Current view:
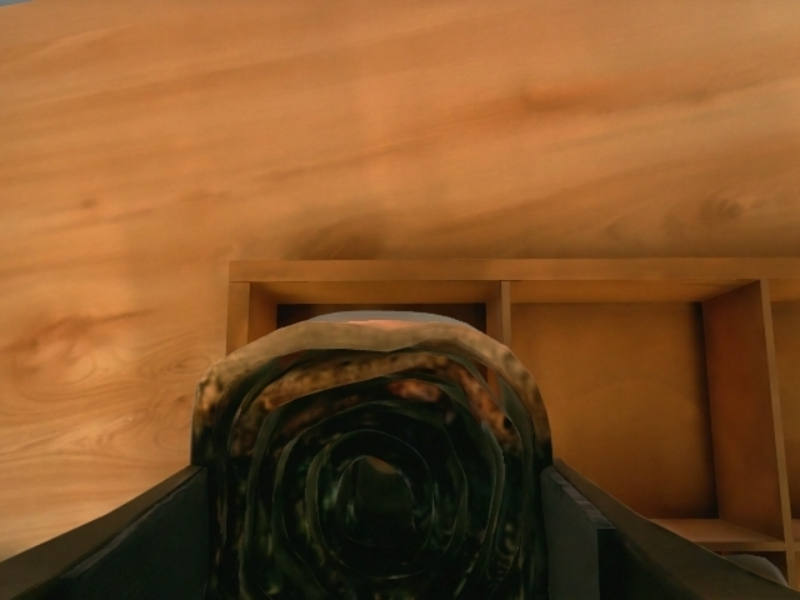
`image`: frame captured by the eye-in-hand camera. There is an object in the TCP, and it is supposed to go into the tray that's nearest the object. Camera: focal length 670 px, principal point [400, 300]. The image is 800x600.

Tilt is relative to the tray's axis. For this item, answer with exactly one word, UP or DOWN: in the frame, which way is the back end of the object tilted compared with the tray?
DOWN

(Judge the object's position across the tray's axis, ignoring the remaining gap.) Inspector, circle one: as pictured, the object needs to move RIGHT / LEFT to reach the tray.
Left

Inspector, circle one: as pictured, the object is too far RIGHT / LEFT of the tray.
Right

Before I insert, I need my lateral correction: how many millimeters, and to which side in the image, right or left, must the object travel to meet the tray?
4.6 mm, left

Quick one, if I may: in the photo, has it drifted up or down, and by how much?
Down, 10.7 mm

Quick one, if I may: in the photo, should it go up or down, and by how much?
Up, 10.7 mm

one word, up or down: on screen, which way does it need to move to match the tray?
up
